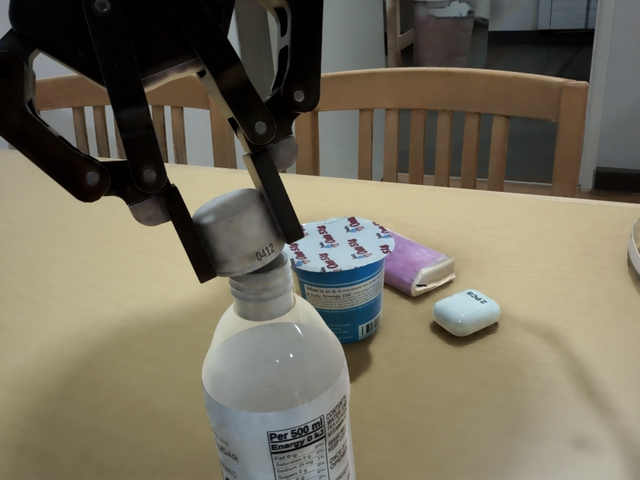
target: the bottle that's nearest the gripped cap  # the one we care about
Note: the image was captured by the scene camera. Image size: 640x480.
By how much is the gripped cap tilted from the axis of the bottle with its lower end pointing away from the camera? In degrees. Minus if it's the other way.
-3
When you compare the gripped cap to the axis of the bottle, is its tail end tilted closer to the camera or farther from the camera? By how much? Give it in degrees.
Farther, 3°
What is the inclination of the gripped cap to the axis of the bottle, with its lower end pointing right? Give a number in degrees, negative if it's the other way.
13
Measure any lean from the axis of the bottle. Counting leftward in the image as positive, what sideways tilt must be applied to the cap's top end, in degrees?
-13°
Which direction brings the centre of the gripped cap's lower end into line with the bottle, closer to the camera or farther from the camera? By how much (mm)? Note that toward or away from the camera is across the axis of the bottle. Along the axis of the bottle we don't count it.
Farther, 3.8 mm
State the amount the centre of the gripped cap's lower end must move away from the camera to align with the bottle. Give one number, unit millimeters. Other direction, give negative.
3.8
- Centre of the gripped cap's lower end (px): (247, 255)
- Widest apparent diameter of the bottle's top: 61 px
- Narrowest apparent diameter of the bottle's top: 28 px
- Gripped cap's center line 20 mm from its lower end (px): (229, 212)
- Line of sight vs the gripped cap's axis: 66°
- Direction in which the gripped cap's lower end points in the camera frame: [0.31, 0.85, 0.42]
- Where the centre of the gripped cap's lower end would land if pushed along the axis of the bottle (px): (249, 266)
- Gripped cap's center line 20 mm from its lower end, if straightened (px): (240, 210)
